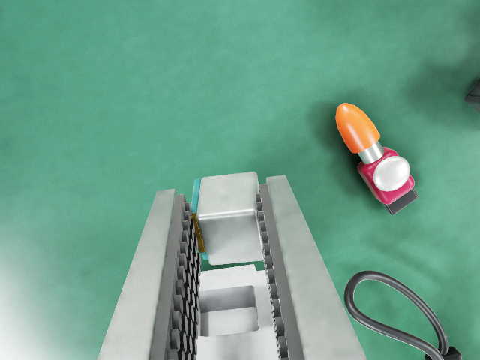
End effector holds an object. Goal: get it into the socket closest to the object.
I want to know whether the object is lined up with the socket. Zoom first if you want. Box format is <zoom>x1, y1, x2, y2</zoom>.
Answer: <zoom>120, 120, 360, 360</zoom>
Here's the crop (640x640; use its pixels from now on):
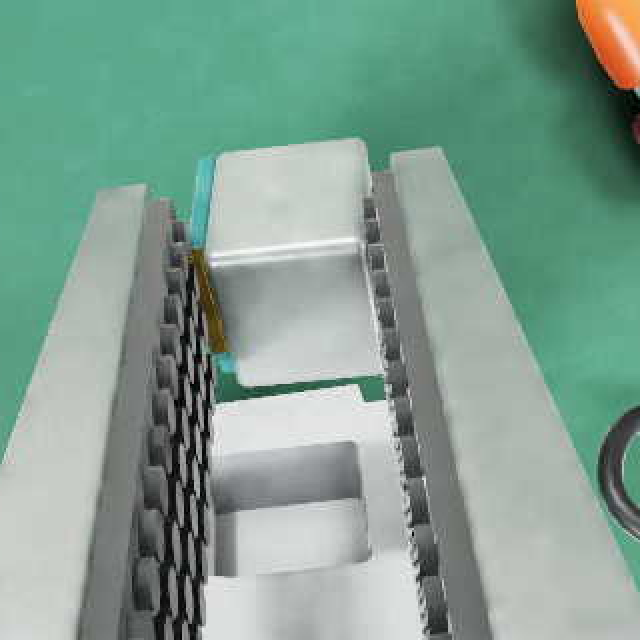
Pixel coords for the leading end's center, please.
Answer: [306, 326]
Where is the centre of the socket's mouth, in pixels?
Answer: [283, 506]
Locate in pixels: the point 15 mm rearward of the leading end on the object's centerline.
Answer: [281, 212]
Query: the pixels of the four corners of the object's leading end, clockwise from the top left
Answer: [232, 279], [385, 263], [390, 377], [220, 393]
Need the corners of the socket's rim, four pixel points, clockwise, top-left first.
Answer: [203, 456], [356, 439], [372, 561], [201, 581]
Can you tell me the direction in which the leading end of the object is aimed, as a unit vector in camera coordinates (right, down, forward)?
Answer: [0.15, 0.78, 0.60]
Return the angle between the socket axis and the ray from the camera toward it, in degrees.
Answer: 41°
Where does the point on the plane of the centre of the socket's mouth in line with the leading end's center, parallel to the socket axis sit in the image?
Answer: [330, 526]
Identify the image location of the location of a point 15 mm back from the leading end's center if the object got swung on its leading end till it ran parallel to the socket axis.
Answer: [292, 203]
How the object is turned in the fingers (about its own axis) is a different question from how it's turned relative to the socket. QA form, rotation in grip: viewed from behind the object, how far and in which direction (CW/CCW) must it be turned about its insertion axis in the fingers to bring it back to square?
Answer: 5° CCW
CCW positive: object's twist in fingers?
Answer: -5°
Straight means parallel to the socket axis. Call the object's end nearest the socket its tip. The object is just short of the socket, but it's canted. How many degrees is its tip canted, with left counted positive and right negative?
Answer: -4°
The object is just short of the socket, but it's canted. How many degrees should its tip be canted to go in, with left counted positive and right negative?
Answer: +4°
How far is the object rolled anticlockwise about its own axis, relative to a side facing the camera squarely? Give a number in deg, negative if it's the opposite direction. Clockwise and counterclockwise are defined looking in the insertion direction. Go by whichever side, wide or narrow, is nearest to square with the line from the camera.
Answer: -10
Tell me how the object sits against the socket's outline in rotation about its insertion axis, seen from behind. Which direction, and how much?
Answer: Clockwise, 5 degrees
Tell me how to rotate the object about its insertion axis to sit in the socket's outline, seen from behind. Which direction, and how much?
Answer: Counterclockwise, 5 degrees
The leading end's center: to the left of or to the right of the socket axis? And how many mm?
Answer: Right, 5.0 mm
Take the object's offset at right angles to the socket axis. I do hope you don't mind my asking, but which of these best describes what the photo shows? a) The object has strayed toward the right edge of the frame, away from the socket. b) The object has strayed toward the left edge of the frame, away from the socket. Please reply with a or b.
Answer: a
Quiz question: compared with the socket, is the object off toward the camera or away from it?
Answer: Toward it
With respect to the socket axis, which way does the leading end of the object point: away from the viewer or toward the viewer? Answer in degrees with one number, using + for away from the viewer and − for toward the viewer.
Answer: 4
